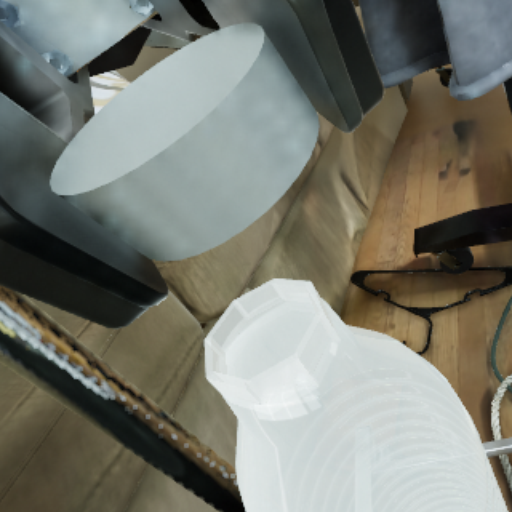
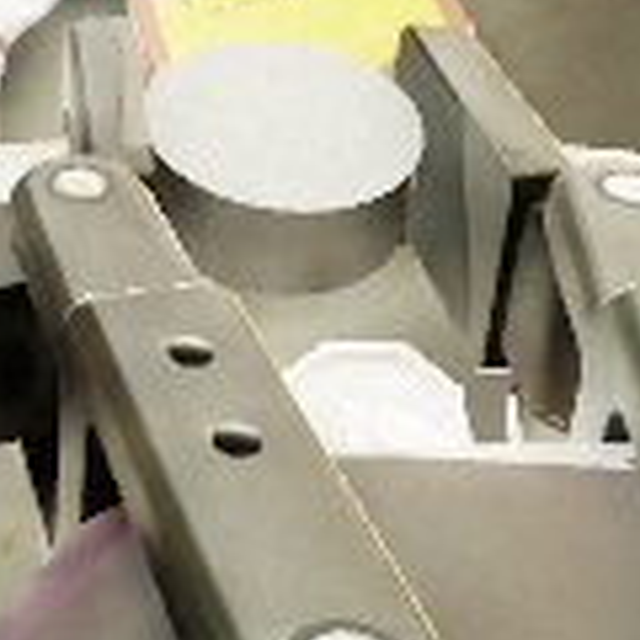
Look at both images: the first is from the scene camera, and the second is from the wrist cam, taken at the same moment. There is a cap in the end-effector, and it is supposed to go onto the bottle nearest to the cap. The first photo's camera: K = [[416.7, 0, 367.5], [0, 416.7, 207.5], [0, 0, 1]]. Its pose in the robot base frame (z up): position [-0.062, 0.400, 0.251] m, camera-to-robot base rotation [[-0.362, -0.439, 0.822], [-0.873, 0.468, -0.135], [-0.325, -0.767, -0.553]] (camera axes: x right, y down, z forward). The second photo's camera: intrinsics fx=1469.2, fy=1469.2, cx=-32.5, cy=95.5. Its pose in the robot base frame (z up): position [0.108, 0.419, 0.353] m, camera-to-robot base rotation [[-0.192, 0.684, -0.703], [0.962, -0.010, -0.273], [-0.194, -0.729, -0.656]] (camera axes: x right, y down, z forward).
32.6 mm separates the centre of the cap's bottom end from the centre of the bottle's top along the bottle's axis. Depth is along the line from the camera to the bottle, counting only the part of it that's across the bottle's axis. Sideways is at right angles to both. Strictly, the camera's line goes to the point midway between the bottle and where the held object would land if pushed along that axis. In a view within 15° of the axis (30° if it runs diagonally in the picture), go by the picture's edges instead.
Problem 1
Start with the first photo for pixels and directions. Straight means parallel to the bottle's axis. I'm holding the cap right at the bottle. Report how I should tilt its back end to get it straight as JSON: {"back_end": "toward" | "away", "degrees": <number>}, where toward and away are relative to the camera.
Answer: {"back_end": "away", "degrees": 5}
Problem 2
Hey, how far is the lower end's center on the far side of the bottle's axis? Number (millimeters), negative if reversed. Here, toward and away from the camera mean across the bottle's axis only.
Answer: -7
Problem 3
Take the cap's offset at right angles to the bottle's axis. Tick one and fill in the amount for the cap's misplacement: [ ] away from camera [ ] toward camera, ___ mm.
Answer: Toward camera, 7 mm
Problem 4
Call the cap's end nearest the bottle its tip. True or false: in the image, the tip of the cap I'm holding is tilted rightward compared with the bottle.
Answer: True
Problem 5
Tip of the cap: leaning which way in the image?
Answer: Right
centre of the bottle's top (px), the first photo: [262, 326]
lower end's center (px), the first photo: [224, 168]
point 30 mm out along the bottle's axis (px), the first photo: [166, 201]
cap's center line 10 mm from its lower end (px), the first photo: [170, 111]
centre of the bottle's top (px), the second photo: [365, 417]
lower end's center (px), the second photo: [267, 202]
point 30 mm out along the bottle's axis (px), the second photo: [361, 255]
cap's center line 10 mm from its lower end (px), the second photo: [278, 132]
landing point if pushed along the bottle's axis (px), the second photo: [282, 378]
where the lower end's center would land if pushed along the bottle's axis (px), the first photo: [318, 317]
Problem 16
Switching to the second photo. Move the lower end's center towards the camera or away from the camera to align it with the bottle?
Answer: towards
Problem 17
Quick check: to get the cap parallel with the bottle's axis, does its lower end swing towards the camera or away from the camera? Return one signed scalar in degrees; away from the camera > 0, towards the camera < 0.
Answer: 6
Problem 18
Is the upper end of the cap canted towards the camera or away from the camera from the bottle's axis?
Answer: away
